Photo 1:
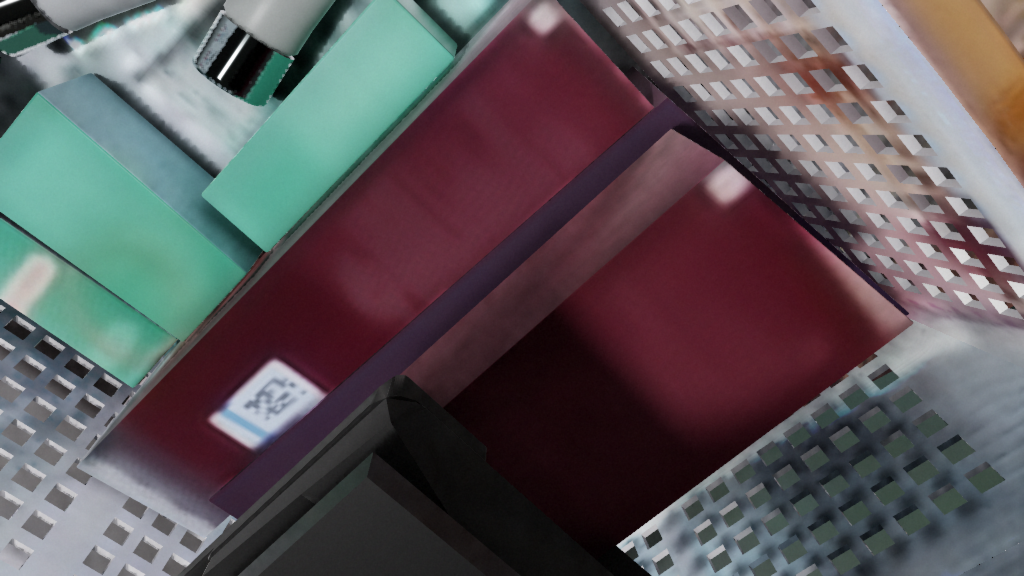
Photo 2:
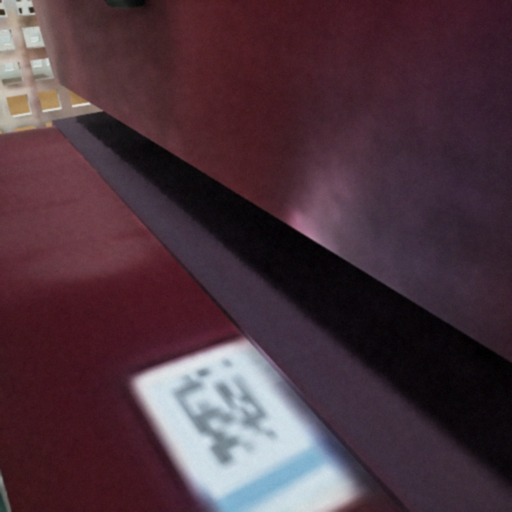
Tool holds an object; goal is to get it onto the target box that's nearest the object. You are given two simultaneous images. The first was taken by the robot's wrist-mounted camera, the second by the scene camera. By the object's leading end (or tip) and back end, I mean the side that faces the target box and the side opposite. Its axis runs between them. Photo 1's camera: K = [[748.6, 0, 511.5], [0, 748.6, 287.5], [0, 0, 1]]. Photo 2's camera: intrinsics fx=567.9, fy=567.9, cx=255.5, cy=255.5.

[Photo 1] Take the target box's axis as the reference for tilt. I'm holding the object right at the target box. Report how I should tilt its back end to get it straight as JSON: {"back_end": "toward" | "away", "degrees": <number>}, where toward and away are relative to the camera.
{"back_end": "away", "degrees": 7}
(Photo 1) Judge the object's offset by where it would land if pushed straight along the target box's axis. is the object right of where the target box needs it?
no
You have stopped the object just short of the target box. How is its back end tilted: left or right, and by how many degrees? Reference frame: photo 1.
Left, 2°
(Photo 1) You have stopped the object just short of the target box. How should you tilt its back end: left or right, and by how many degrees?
Right, 2°
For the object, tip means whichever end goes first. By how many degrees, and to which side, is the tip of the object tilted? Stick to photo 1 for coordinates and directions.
2° to the right
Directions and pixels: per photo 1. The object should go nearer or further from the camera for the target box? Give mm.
Nearer, 5.4 mm.
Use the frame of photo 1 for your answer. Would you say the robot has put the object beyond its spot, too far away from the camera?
Yes
